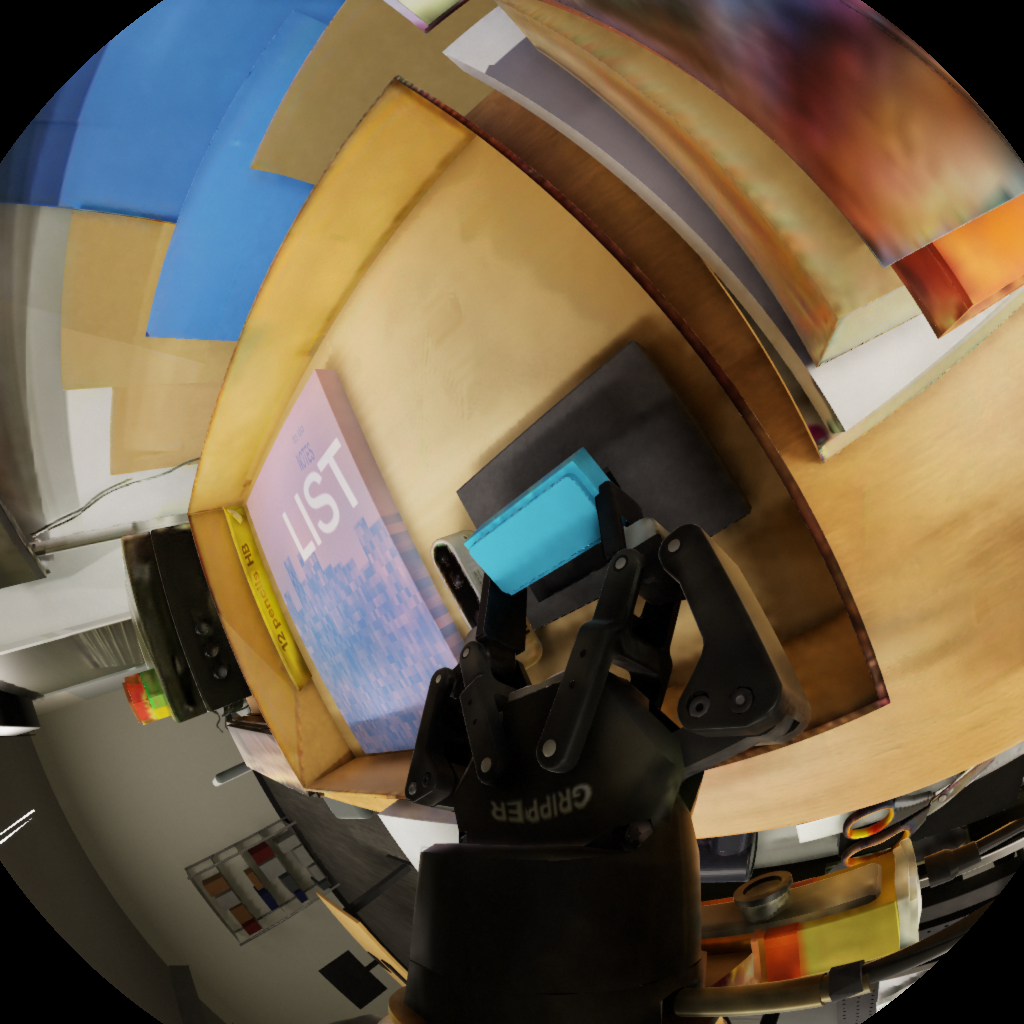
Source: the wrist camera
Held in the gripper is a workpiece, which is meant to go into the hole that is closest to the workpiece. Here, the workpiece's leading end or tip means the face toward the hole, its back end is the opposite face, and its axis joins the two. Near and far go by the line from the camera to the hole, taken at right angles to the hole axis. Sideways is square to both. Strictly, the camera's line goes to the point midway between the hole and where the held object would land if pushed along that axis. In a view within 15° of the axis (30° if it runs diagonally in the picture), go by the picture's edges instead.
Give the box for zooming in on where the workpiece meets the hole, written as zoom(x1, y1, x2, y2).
zoom(430, 300, 730, 600)
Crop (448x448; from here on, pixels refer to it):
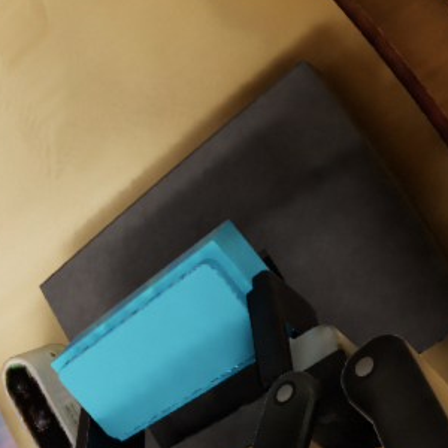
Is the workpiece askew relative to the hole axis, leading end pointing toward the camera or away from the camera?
away
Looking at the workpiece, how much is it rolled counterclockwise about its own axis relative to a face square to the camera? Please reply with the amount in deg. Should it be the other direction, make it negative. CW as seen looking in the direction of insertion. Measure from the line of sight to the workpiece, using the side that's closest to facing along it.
-19
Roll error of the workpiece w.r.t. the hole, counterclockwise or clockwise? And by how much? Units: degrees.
0°
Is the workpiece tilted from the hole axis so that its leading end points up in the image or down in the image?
up
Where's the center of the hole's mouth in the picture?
[210, 358]
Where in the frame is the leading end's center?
[180, 323]
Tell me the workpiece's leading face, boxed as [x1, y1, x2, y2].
[76, 218, 300, 410]
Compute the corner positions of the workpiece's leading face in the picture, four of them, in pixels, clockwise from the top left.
[76, 336], [228, 218], [300, 308], [140, 410]
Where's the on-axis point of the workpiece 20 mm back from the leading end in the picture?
[160, 354]
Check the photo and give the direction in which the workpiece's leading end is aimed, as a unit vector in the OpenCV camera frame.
[0.35, -0.40, 0.85]
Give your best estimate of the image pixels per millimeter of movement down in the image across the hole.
3.2
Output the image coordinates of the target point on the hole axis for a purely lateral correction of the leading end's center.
[192, 366]
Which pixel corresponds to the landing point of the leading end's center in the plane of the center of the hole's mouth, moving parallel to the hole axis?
[199, 317]
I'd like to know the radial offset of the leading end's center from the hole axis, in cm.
1.33 cm
